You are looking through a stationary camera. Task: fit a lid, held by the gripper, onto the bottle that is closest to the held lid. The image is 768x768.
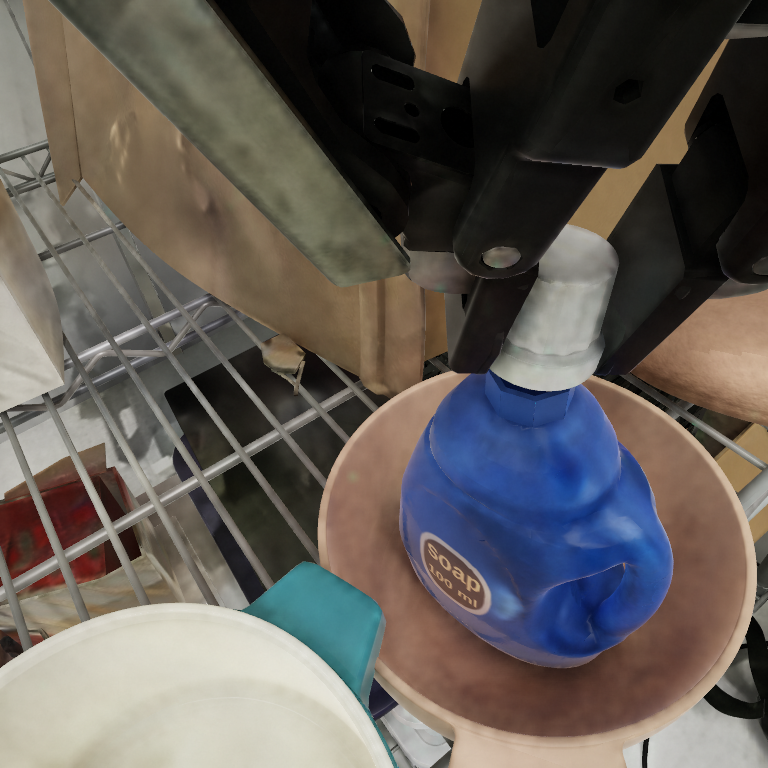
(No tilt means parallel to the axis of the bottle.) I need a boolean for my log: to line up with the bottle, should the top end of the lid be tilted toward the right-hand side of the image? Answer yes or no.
no

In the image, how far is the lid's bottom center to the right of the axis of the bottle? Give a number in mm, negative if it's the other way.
0.5

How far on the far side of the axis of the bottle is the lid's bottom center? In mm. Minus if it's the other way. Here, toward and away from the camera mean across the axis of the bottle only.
-3.8

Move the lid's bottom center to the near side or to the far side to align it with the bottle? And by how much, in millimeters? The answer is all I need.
far side, 3.8 mm

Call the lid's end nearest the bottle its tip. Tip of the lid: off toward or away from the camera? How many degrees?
Toward, 3°

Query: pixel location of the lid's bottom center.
(537, 348)

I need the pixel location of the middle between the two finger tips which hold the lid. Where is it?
(533, 329)

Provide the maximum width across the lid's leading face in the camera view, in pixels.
123 px

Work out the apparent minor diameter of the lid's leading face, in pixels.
79 px

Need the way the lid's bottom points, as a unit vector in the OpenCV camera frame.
[-0.02, 0.71, 0.71]

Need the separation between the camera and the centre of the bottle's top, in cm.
13.9 cm

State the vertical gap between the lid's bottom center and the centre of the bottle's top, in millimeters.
9.2 mm

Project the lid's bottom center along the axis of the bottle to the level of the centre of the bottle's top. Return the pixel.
(532, 380)

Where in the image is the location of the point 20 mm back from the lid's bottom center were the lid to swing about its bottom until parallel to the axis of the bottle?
(548, 267)
